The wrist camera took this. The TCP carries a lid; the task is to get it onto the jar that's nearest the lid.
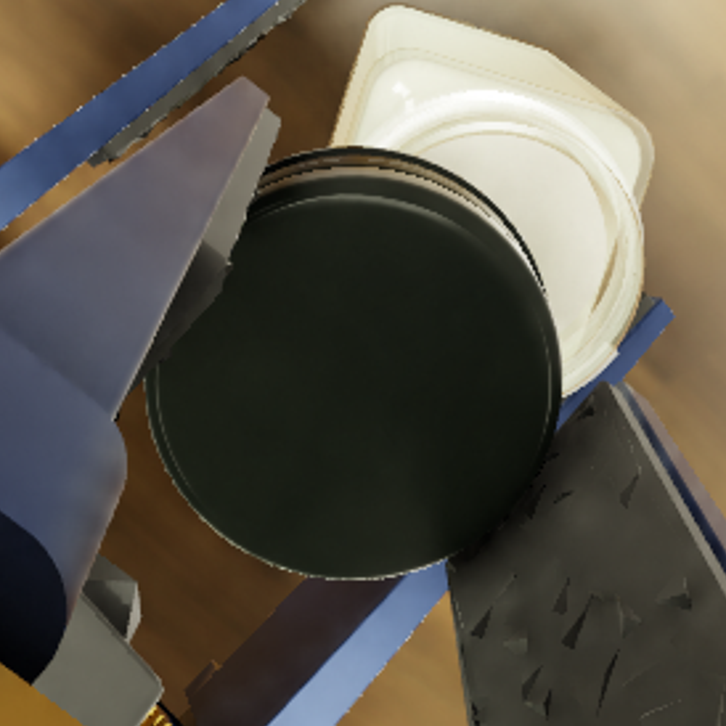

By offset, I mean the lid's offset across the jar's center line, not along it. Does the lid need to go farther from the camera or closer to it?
Closer to the camera, by 1 mm.
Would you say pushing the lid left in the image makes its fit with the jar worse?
Yes
